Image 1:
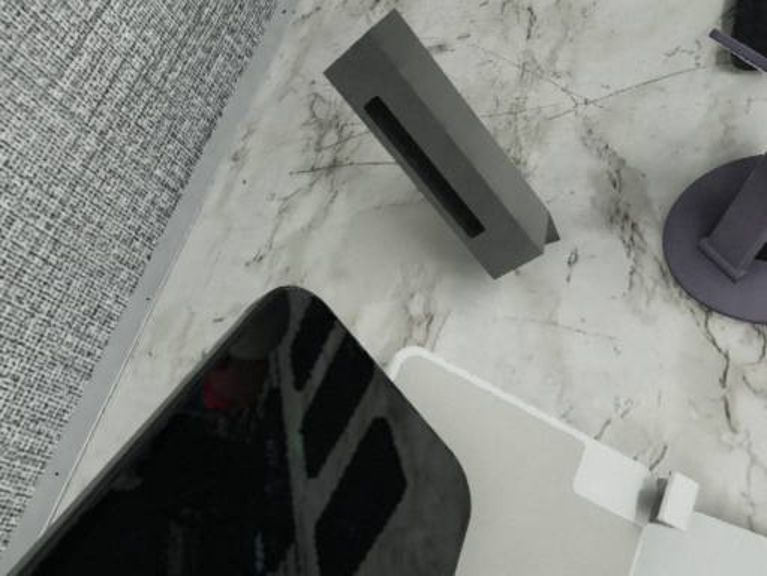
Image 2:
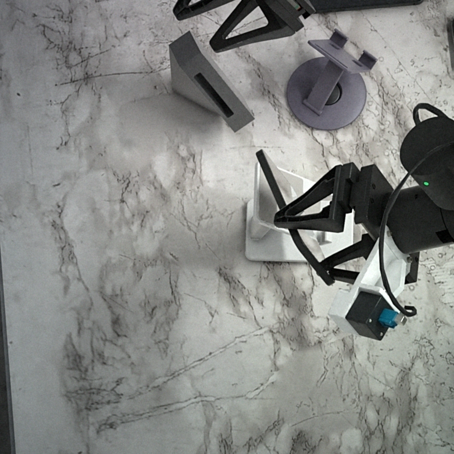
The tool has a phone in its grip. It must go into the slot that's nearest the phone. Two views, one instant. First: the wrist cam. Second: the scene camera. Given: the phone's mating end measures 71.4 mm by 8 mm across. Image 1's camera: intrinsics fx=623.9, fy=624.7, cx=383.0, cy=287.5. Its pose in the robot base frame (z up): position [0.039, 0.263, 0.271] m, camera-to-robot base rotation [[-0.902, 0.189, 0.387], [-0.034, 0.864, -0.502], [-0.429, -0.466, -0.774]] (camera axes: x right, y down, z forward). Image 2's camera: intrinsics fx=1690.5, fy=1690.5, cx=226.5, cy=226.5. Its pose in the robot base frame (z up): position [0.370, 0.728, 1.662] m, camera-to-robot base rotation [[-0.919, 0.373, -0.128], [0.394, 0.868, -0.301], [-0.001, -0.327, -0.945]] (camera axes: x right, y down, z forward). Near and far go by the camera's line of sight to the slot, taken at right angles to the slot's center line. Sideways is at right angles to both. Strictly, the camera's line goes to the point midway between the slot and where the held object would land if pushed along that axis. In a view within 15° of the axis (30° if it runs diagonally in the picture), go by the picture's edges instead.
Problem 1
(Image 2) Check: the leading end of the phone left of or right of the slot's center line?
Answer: Right
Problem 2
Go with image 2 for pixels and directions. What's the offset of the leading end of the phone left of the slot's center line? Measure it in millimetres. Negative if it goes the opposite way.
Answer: -18.6
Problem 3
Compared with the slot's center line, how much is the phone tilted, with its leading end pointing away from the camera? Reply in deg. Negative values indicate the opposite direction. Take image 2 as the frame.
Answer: +3
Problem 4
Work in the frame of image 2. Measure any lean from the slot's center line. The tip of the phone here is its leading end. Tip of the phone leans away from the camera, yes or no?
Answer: Yes
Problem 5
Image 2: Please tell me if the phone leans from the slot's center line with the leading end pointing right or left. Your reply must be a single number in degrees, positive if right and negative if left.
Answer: +3
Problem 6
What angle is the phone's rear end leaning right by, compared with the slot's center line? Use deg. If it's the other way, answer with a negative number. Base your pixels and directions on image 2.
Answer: -3
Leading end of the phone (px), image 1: [382, 384]
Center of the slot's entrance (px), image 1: [426, 170]
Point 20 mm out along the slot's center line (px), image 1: [415, 192]
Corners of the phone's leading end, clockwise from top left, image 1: [291, 298], [314, 285], [467, 465], [443, 472]
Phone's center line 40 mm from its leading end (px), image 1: [310, 525]
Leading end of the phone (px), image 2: [273, 168]
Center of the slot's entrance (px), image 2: [214, 95]
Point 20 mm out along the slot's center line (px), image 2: [220, 107]
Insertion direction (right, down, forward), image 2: [-0.31, -0.64, 0.70]
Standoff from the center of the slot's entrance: 130.4 mm
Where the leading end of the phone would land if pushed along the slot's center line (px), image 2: [231, 89]
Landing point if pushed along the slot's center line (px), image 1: [470, 159]
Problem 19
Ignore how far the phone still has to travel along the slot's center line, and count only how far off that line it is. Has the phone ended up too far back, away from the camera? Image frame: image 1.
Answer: No
